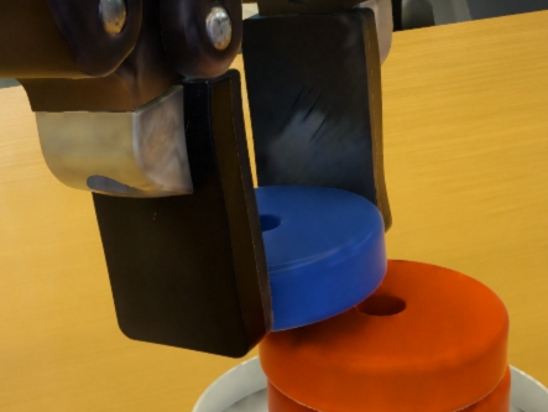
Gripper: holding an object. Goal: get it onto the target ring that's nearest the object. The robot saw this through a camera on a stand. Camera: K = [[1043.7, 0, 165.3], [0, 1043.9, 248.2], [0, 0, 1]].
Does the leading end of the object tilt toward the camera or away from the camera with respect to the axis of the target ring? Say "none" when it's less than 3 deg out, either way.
none
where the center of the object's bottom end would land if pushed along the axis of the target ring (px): x=265, y=300
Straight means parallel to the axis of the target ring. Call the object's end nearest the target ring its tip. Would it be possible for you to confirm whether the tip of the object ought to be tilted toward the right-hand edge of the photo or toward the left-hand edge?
It ought to be tilted toward the left-hand edge.
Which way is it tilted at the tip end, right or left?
right
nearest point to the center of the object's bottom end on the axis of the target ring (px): x=380, y=285
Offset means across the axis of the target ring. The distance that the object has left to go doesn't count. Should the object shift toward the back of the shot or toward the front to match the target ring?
Toward the front
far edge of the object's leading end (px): x=269, y=238
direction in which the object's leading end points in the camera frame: [0.16, 0.92, 0.35]
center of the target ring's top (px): x=380, y=303
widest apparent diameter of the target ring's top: 247 px
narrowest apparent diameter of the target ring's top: 108 px
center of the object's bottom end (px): x=264, y=282
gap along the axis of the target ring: 0.31 cm
